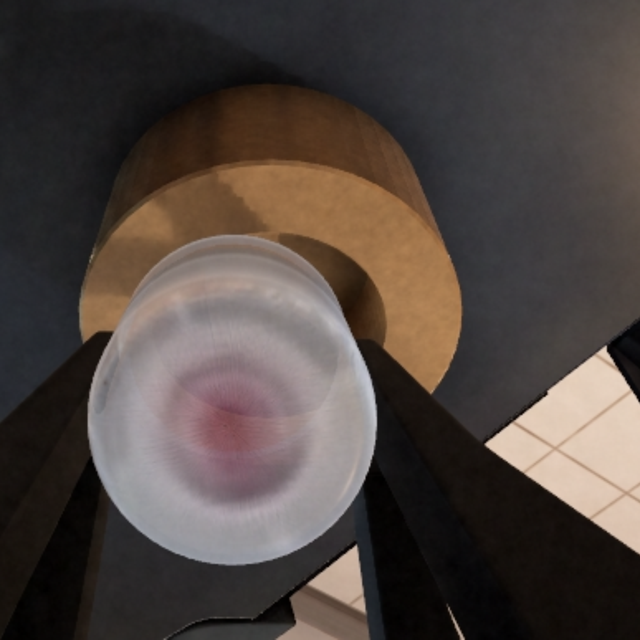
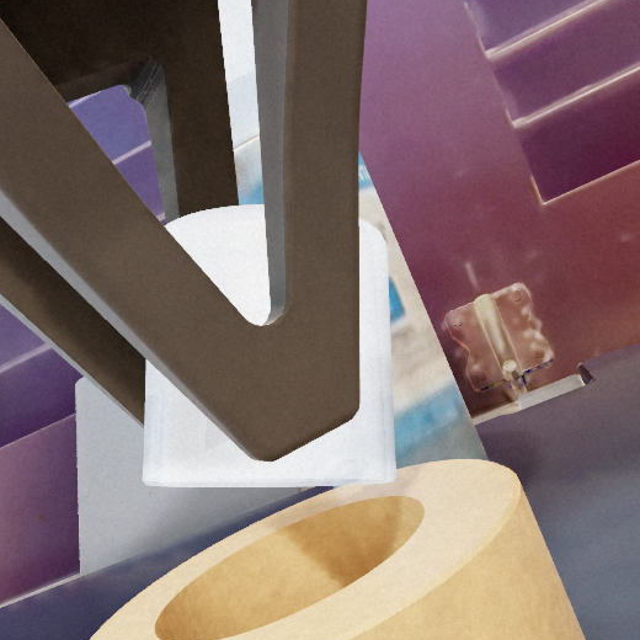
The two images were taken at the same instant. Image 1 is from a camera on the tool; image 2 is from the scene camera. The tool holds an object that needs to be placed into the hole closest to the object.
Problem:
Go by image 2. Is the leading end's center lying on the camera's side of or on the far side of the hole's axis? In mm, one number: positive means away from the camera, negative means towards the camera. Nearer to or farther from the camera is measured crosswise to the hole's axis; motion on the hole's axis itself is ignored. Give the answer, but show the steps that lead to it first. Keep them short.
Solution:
Image 2: leading end at (270, 482), hole at (287, 563)
Image 1: leading end at (233, 348), hole at (268, 331)
Let g be the gap along the axis, d the offset away from image 2's camera, and s the offset to the right in image 2
s ≈ 2.5 mm
In image 2 it looks 11.3 mm out along the axis: 0.96 g + 0.27 d = 11.3
In image 1 it looks -5.5 mm across the axis (right is positive): -0.93 d + 0.36 s = -5.5
Solving: g = 9.8 mm, d = 6.9 mm
Answer: +6.9

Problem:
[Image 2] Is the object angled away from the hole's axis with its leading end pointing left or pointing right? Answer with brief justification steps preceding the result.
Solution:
Leading end at (270, 482)
30 mm back along its center line: (267, 269)
If it were straight, that would be at (177, 284)
The difference has a component of 89.8 px right
At about 7.23 px/mm, that's 89.8 / 7.23 = 12.4 mm
Its tail end leans asin(12.4 / 30) = 24° that way, so its leading end points left
Answer: left

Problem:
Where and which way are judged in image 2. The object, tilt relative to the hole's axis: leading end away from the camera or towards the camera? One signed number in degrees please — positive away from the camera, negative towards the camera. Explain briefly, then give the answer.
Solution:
If it were straight, the object would be seen about 80° from end-on
It's seen about 88° from end-on
Its tail end leans 88 - 80 = 8° away from the camera, so its leading end points towards the camera
Answer: -8

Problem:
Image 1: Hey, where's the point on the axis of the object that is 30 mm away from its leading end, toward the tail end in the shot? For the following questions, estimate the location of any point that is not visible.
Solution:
(232, 415)

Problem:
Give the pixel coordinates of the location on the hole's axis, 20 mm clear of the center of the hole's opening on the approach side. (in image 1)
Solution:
(272, 419)

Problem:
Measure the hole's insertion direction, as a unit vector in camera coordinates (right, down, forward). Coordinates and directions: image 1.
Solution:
[0.02, -0.46, 0.89]

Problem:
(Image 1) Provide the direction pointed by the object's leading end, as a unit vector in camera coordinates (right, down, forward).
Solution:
[0.02, -0.03, 1.00]

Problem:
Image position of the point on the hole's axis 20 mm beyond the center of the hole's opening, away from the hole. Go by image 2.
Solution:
(224, 429)

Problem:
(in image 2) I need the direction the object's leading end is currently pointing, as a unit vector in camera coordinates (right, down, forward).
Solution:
[0.01, 1.00, 0.01]

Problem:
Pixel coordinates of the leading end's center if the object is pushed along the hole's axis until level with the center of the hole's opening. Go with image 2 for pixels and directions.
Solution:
(298, 543)

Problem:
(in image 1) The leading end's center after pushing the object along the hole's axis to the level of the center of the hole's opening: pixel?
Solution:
(234, 308)

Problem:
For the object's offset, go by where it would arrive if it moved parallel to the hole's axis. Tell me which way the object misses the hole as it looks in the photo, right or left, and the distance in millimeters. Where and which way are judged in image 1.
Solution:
Left, 5.7 millimeters

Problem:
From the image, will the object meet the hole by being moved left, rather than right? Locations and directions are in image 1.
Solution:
No
